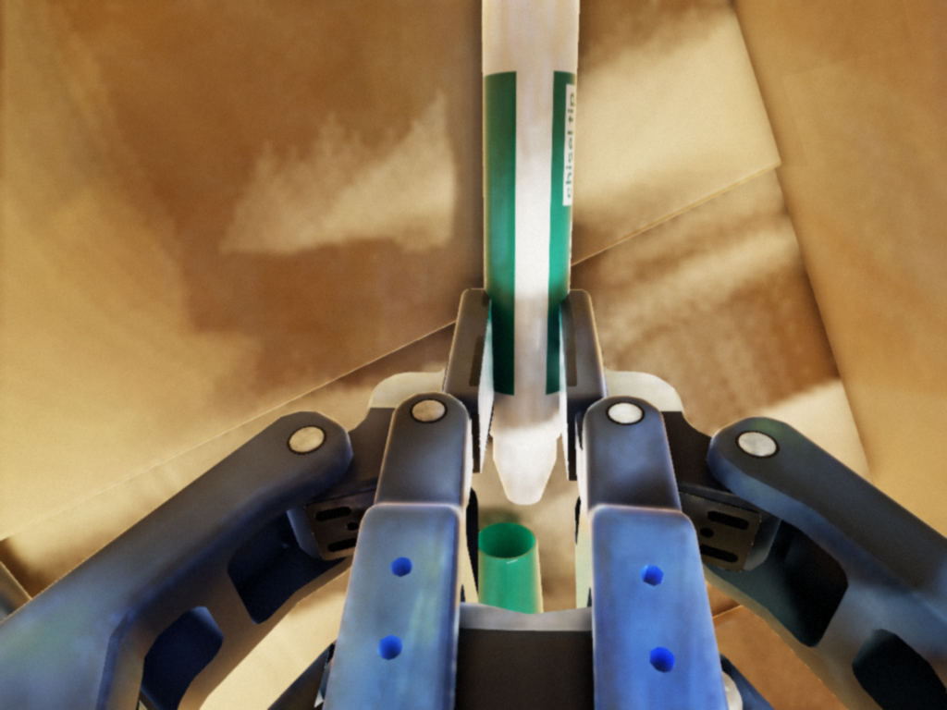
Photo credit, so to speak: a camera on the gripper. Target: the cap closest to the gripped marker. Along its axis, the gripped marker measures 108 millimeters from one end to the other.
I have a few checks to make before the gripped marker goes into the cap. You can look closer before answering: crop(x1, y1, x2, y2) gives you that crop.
crop(370, 300, 780, 710)
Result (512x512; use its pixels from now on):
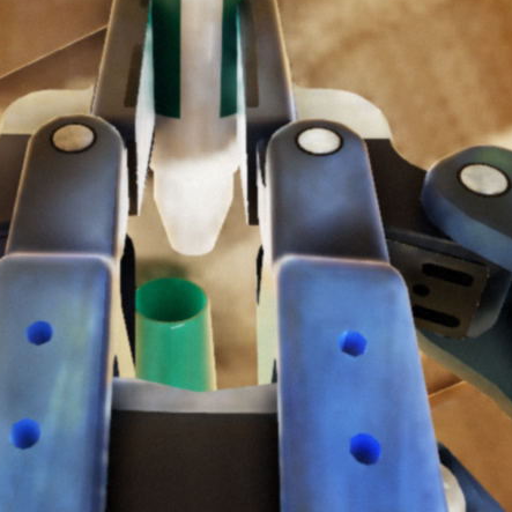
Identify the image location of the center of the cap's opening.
(169, 299)
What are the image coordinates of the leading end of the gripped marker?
(192, 244)
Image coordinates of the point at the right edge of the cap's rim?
(205, 299)
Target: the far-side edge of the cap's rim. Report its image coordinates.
(169, 278)
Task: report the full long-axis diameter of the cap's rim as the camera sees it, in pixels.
71 px
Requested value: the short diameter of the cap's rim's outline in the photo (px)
44 px
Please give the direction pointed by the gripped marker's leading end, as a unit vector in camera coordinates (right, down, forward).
[0.01, 0.96, 0.29]
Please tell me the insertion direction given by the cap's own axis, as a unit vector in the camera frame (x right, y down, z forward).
[0.04, 0.94, 0.33]
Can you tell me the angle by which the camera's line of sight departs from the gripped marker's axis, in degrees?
60°
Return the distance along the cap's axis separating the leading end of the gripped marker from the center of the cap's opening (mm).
18 mm
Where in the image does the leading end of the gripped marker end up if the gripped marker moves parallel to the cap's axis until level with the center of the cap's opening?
(193, 324)
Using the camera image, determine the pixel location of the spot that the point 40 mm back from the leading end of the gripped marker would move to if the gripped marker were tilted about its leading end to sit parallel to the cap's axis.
(190, 40)
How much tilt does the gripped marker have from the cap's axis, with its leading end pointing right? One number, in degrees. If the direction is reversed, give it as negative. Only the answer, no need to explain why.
-1
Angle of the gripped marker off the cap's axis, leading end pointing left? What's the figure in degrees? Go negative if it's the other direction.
1
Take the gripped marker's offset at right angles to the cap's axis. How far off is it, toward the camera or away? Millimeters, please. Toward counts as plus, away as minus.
+8 mm
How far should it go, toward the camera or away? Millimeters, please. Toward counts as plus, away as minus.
-8 mm
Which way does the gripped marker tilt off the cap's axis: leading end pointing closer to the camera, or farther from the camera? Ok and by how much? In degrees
Closer, 2°
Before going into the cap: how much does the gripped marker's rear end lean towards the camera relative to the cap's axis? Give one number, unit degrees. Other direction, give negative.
-2
